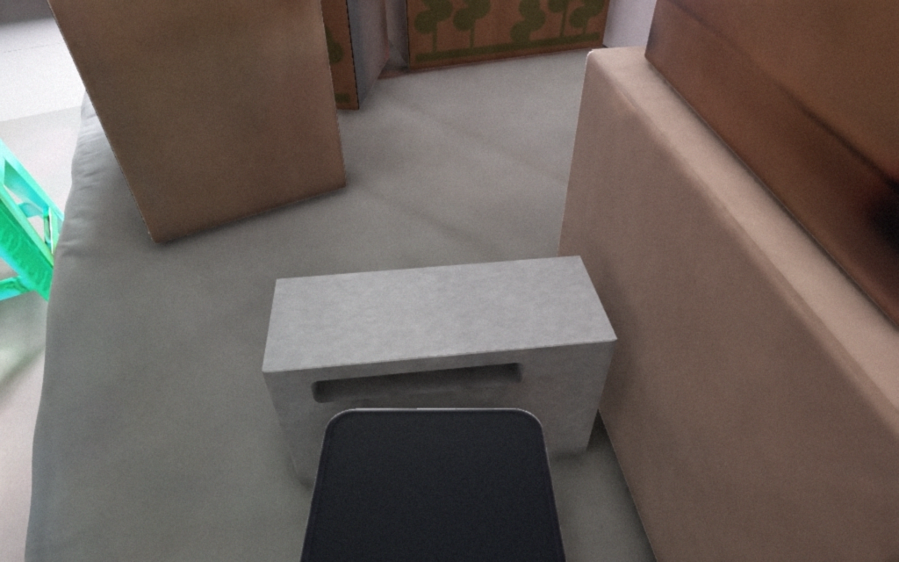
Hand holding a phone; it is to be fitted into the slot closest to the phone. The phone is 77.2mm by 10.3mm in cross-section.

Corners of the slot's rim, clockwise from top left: x=309, y=381, x=524, y=361, x=521, y=383, x=314, y=403
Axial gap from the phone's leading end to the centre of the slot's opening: 12.3 mm
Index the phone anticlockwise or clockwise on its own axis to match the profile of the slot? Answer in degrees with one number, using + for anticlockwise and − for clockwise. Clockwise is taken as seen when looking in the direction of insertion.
1
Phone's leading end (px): x=434, y=414
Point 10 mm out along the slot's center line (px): x=421, y=404
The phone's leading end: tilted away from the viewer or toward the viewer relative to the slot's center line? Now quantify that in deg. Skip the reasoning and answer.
Away, 5°
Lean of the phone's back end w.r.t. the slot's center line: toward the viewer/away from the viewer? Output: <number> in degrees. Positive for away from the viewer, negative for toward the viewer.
-5
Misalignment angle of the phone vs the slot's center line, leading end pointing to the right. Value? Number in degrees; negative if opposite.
6
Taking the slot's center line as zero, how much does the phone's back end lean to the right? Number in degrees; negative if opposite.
-6
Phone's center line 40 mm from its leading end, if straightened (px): x=446, y=520
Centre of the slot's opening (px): x=419, y=382
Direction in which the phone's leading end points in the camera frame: [-0.02, -0.61, 0.80]
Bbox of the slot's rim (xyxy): [309, 361, 524, 403]
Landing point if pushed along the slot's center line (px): x=431, y=388
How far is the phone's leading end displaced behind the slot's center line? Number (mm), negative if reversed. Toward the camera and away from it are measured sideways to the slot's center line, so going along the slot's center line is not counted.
4.2
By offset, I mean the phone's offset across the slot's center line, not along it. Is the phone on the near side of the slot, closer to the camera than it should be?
No
